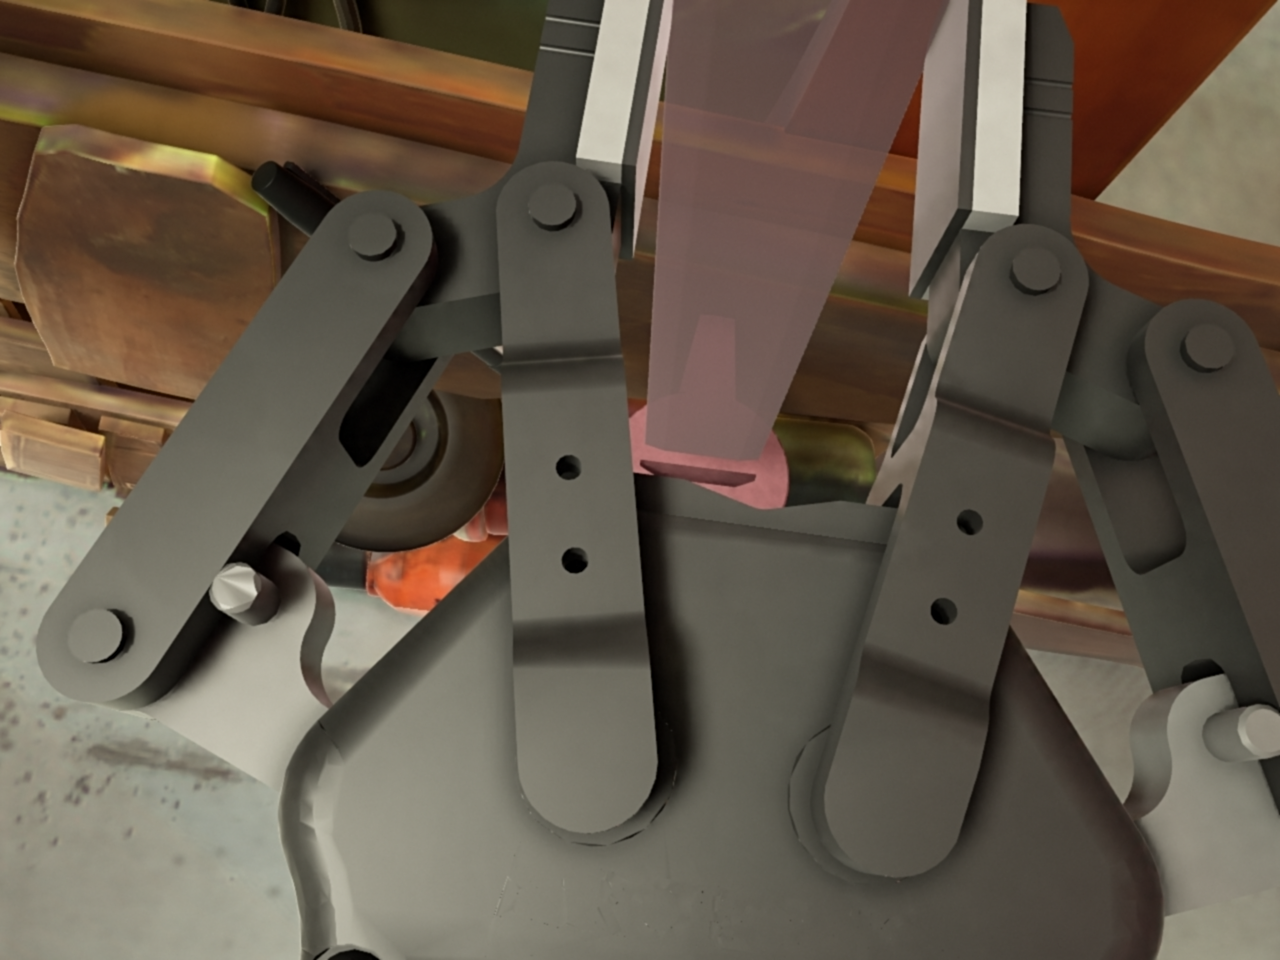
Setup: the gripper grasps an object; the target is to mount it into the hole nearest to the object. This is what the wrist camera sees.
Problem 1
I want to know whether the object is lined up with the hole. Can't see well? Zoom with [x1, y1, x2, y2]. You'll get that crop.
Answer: [490, 110, 910, 530]
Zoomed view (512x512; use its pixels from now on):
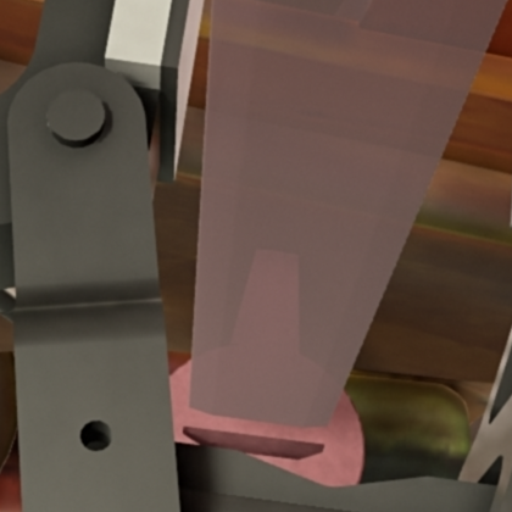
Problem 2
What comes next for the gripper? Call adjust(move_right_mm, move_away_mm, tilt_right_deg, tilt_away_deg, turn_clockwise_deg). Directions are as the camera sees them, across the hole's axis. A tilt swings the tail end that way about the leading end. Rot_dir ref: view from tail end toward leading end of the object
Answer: adjust(-0.2, 3.4, -1, 5, 0)
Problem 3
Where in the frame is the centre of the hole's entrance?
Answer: (252, 444)
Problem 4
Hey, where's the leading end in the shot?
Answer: (258, 417)
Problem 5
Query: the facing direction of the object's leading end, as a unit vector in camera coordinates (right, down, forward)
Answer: [-0.01, 0.24, 0.97]
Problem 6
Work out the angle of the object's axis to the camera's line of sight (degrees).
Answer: 16°
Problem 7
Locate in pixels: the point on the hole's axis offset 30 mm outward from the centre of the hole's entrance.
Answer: (259, 404)
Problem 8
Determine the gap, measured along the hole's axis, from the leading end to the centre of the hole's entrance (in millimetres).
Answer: 30 mm
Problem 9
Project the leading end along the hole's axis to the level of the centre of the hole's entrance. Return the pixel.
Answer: (251, 456)
